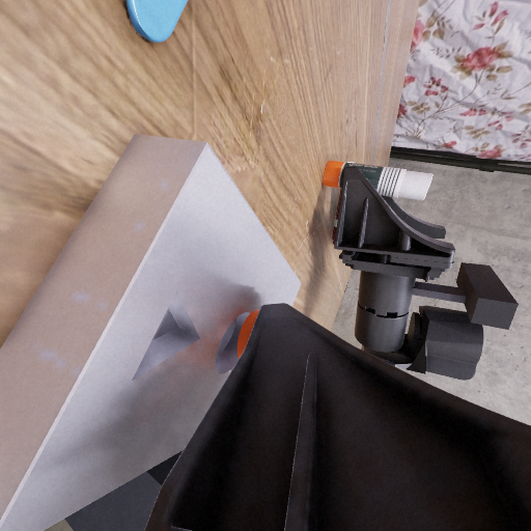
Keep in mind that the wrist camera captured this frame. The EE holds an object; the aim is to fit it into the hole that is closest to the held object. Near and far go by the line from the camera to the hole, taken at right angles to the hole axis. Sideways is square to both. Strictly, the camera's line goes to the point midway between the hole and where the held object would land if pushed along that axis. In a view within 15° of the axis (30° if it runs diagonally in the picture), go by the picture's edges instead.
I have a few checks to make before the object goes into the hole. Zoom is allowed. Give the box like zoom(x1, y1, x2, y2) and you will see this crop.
zoom(150, 250, 300, 400)
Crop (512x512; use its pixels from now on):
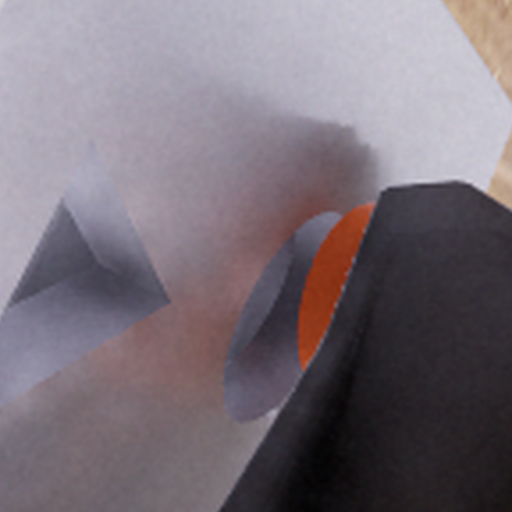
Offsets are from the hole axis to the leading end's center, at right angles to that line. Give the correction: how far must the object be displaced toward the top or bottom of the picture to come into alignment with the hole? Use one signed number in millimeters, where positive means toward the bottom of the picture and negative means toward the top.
+5.7 mm
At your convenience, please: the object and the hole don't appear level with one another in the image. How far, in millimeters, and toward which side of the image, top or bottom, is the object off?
Toward the top, 5.7 mm
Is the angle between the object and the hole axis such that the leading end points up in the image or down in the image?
down
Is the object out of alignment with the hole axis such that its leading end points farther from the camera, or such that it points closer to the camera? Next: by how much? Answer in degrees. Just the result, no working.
farther, 11.5 degrees
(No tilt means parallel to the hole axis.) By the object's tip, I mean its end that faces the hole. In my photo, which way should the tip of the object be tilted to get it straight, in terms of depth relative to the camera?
Toward the camera
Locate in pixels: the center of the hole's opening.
(294, 315)
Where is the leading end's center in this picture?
(357, 299)
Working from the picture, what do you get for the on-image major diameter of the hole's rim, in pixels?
231 px
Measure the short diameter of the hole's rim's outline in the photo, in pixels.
87 px
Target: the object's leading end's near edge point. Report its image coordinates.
(307, 275)
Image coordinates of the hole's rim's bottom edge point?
(241, 422)
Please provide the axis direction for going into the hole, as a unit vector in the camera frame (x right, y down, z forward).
[-0.87, -0.29, 0.40]
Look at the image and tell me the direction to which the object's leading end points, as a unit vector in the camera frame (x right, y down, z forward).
[-0.85, -0.07, 0.52]
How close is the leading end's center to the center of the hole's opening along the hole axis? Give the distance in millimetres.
7.8 mm
